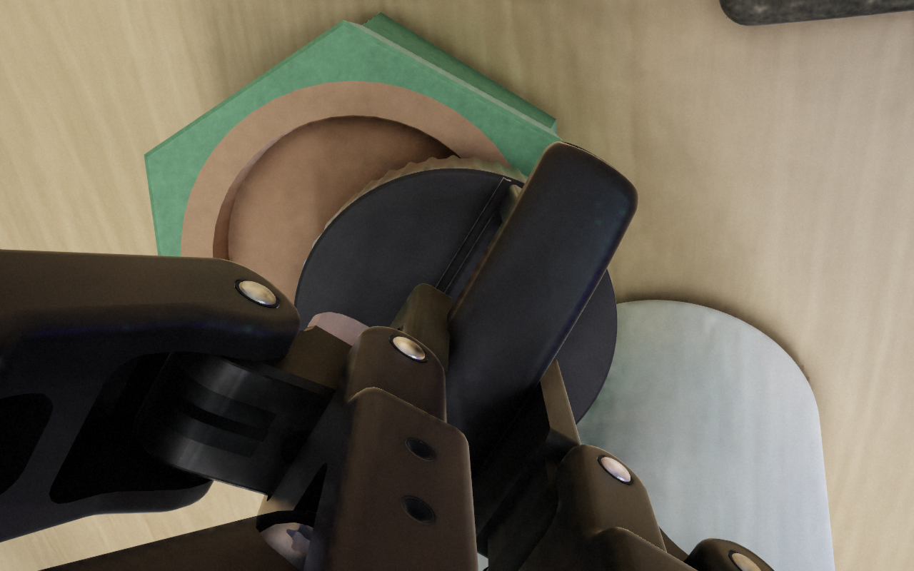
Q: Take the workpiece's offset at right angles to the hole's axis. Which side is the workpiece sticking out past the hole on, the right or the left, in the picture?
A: right
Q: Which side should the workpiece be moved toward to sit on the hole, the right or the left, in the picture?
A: left
